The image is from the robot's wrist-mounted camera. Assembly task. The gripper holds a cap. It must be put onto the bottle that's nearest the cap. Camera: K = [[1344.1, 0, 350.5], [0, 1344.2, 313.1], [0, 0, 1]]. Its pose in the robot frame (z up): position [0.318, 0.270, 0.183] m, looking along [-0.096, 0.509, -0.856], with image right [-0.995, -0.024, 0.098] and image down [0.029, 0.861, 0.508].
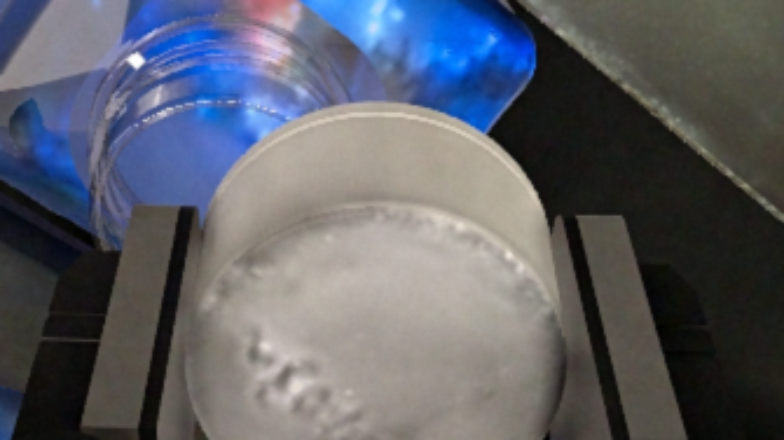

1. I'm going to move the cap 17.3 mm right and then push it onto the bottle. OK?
Not yet. That move goes the wrong way. Swing the cap's back end 6.3 deg right, pivoting on its leading end. Move the cap 17.3 mm left. Then push it straight on.

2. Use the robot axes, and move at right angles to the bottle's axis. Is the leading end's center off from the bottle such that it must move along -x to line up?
no

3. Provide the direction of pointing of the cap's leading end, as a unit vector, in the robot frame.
[-0.11, -0.01, -0.99]

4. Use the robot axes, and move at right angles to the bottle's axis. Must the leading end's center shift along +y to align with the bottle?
yes
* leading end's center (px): (374, 265)
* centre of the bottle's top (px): (223, 219)
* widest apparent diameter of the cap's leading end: 351 px
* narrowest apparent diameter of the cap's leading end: 307 px
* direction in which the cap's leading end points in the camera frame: [0.01, -0.52, 0.86]
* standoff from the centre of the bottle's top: 17.7 mm
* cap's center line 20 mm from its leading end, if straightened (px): (396, 358)
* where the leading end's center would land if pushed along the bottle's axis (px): (358, 198)
